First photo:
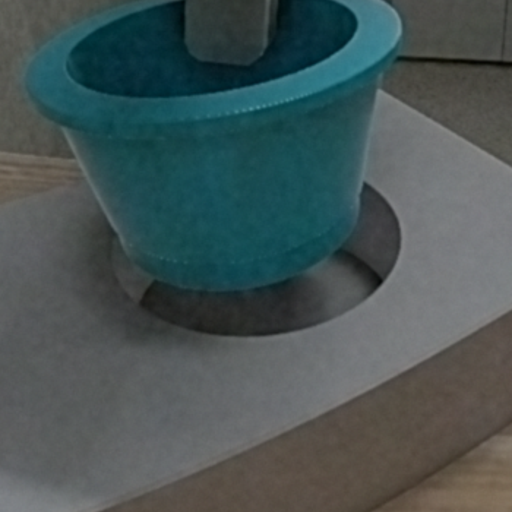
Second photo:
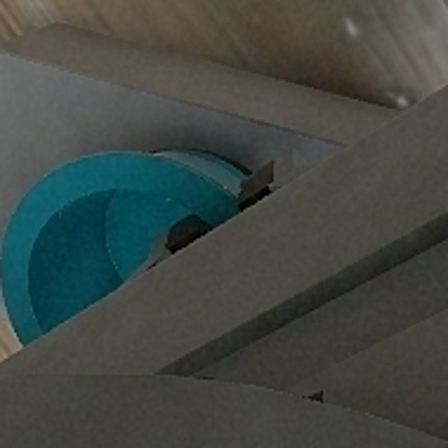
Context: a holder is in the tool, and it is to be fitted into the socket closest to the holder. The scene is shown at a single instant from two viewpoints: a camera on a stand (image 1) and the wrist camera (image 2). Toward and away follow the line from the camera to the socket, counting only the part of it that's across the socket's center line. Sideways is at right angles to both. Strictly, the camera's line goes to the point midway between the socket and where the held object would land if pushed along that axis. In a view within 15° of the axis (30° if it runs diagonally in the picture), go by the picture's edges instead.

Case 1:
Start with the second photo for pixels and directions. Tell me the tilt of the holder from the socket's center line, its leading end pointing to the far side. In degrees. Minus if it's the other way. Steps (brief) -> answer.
If it were straight, the holder would be seen about 30° from end-on
It's seen about 28° from end-on
Its back end leans 30 - 28 = 2° to the near side, so its leading end points to the far side
Answer: 2
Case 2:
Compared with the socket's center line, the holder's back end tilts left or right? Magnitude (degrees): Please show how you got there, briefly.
Leading end at [186, 238]
10 mm back along its center line: [176, 251]
If it were straight, that would be at [177, 253]
The difference has a component of 1.8 px left
At about 3.54 px/mm, that's 1.8 / 3.54 = 0.5 mm
Its back end leans asin(0.5 / 10) = 3° that way, so its leading end points right
Answer: Left, 3 degrees
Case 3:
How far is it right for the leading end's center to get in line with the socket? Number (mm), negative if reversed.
2.7
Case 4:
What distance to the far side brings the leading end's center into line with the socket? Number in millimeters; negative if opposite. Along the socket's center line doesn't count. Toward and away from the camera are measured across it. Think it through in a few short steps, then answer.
The second photo: leading end at [186, 238], socket at [190, 250]
The first photo: leading end at [238, 211], socket at [255, 232]
Let g be the gap along the axis, d the offset away from the second photo's camera, and s the offset to the right in the second photo
s ≈ -2.7 mm
In the second photo it looks -2.3 mm out along the axis: 0.51 g + 0.86 d + 0.01 s = -2.3
In the first photo it looks 5.1 mm out along the axis: 0.8 g - 0.6 d + 0.09 s = 5.1
Solving: g = 3.3 mm, d = -4.6 mm
Answer: 4.6
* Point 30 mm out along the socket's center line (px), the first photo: [244, 113]
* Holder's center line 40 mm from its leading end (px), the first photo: [211, 45]
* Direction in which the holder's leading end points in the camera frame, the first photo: [0.09, 0.90, 0.43]
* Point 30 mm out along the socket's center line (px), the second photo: [160, 299]
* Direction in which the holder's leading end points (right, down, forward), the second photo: [0.34, -0.33, 0.88]
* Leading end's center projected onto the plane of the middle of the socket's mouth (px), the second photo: [189, 233]
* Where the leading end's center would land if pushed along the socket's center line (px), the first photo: [239, 223]
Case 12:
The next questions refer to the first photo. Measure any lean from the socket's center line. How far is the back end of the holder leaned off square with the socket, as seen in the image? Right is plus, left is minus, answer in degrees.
-3°
